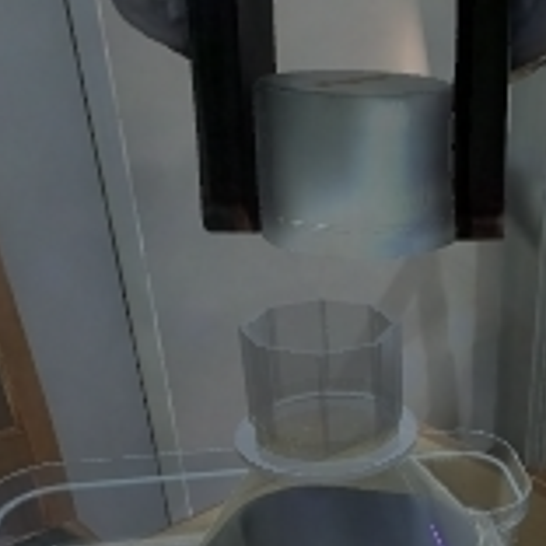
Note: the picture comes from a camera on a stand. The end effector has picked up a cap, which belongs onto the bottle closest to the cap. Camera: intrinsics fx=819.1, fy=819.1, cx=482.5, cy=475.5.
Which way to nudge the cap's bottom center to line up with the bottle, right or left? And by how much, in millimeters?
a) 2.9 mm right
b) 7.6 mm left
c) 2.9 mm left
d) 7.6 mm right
b
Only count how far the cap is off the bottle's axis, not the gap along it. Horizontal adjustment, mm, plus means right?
-7.6 mm
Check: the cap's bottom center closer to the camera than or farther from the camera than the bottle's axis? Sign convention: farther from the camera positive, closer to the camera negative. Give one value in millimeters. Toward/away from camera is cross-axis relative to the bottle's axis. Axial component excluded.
2.2
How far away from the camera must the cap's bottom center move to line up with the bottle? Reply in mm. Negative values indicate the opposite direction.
-2.2
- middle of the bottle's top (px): (321, 323)
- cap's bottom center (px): (363, 229)
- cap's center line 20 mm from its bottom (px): (358, 92)
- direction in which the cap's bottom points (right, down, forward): [-0.04, 0.85, 0.53]
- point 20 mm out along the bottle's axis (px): (312, 200)
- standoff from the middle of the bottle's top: 15.0 mm
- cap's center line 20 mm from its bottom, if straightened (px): (358, 92)
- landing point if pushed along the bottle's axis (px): (366, 317)
